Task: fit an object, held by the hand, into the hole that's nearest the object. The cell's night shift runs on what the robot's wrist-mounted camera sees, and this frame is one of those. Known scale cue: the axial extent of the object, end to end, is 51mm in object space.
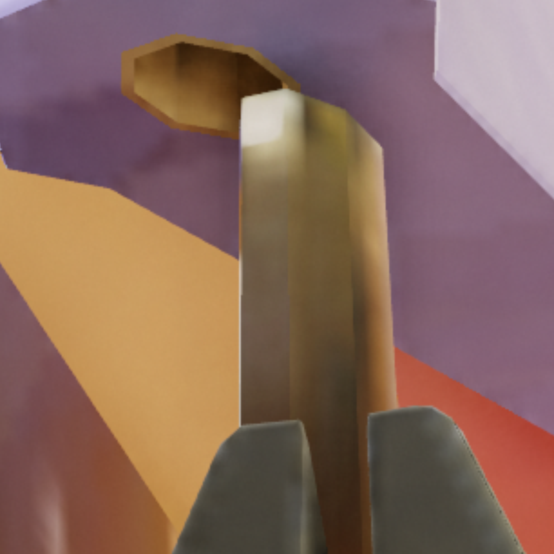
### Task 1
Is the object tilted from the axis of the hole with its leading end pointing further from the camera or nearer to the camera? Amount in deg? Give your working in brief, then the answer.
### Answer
If it were straight, the object would be seen about 60° from end-on
It's seen about 52° from end-on
Its tail end leans 60 - 52 = 8° nearer to the camera, so its leading end points further from the camera
So: 8 degrees further
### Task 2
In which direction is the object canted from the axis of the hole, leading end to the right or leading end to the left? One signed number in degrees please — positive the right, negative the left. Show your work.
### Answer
Leading end at (310, 131)
20 mm back along its center line: (319, 472)
If it were straight, that would be at (334, 495)
The difference has a component of 14.9 px to the left
At about 21.35 px/mm, that's 14.9 / 21.35 = 0.7 mm
Its tail end leans asin(0.7 / 20) = 2° that way, so its leading end points to the right
So: 2
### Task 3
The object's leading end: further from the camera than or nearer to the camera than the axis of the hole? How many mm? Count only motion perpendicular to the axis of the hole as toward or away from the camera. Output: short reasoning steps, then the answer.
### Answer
Leading end at (310, 131), hole at (211, 89)
Gap along the axis ≈ 2.9 mm
Pushed straight in, it lands at (307, 84)
Its miss has a component of 0.2 px further from the camera
Scale that way ≈ 9.78 px/mm
Offset = 0.2 / 9.78 = 0.0 mm
So: 0.0 mm
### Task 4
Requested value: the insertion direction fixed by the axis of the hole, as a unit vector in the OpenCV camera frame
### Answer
[-0.09, -0.81, 0.57]
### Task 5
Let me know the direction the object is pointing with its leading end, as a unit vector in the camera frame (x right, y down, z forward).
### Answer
[-0.06, -0.73, 0.68]
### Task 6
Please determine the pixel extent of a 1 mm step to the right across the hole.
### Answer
18.7
